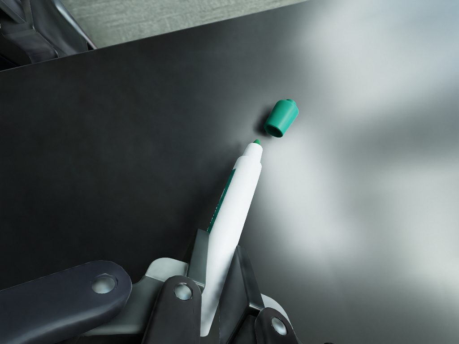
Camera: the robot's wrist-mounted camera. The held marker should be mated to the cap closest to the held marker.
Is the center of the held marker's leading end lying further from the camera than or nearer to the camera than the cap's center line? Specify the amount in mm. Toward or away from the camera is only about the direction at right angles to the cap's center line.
nearer, 6.1 mm

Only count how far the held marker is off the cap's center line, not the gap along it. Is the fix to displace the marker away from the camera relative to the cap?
Yes

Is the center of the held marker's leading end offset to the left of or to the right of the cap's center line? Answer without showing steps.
left

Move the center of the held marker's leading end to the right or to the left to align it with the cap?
right

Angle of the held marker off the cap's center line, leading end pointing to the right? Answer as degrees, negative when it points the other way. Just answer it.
-11.6

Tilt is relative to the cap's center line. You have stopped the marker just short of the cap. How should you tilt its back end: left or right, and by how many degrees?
Left, 11.6°

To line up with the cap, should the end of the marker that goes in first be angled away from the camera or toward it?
toward

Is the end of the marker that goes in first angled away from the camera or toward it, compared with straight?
away

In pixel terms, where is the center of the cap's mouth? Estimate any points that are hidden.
(272, 131)

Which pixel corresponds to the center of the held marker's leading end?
(257, 140)

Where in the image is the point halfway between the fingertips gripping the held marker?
(214, 255)

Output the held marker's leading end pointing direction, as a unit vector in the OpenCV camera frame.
[0.34, -0.82, 0.46]

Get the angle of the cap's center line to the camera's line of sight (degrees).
63.9 degrees

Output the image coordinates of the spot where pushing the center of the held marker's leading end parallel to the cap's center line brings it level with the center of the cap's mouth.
(269, 124)

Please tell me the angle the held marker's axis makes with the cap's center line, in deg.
22.5 degrees
